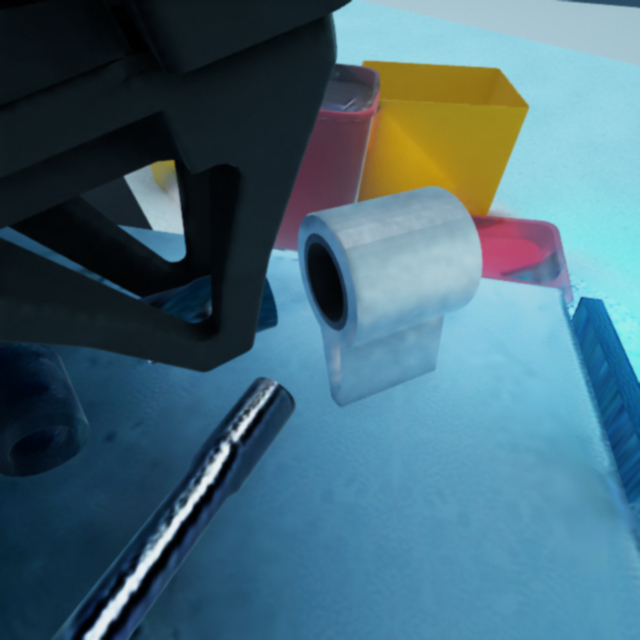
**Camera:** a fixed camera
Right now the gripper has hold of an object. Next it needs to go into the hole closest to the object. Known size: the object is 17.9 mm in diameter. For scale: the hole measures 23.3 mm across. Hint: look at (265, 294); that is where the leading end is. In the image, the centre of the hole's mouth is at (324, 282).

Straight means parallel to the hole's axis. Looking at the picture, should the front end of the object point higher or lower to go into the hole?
lower

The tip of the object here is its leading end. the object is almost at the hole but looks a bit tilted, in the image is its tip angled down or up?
its tip is angled up.

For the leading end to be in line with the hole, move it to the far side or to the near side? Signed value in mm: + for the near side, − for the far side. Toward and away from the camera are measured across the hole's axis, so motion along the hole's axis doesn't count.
-2

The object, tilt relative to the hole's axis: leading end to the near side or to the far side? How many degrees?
Near side, 1 deg
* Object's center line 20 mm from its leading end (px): (191, 317)
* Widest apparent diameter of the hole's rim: 83 px
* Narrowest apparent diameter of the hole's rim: 29 px
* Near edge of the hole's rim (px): (339, 278)
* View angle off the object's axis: 78 deg
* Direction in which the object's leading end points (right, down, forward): [0.90, -0.31, 0.30]
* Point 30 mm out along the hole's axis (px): (221, 312)
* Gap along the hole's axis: 18 mm
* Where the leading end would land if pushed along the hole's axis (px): (325, 277)
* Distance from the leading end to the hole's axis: 2 mm
